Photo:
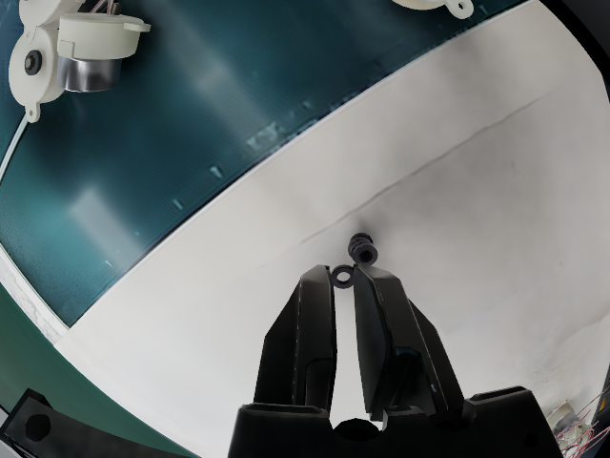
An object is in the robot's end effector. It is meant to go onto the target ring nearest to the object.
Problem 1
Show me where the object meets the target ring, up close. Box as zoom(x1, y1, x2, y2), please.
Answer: zoom(280, 220, 390, 330)
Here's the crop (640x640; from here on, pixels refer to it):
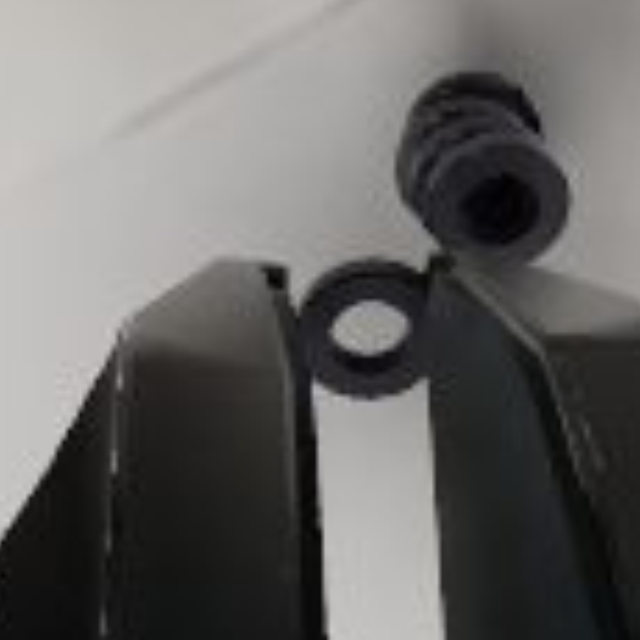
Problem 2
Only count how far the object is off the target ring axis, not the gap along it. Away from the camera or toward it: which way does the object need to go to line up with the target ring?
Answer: toward
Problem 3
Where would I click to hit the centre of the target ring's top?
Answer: (499, 210)
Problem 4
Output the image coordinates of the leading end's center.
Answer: (369, 320)
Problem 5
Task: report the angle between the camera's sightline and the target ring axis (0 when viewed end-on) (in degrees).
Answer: 31°
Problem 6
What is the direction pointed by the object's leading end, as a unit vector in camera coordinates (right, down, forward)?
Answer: [0.04, -0.40, 0.92]
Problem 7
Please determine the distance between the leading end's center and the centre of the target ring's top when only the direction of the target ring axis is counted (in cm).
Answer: 0.54 cm
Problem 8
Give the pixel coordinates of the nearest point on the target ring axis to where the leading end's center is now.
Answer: (512, 253)
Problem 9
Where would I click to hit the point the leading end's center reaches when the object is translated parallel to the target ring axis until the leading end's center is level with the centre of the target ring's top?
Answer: (362, 275)
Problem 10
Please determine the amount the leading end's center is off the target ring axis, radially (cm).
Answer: 0.99 cm
